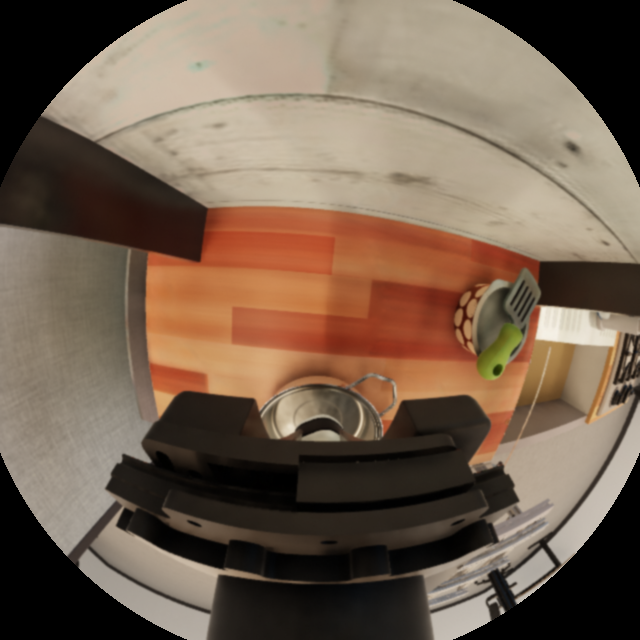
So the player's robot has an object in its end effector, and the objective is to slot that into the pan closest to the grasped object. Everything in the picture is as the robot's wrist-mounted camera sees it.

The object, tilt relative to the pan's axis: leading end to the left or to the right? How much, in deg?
1° left

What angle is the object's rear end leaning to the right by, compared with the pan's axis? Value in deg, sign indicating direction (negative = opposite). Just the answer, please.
1

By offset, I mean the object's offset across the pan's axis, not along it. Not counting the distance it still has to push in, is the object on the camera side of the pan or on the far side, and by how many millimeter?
On the camera side, 8.8 mm.
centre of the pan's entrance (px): [318, 441]
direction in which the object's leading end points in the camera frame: [-0.02, 0.01, 1.00]
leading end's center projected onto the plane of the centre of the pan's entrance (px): [319, 432]
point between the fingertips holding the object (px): [319, 434]

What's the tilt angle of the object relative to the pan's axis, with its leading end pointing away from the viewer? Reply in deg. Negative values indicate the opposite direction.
10

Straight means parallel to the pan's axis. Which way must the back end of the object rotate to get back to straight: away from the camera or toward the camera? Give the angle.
Away from the camera, 10°
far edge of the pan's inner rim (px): [318, 482]
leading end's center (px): [319, 434]
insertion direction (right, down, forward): [-0.01, -0.17, 0.99]
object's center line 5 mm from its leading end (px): [319, 438]
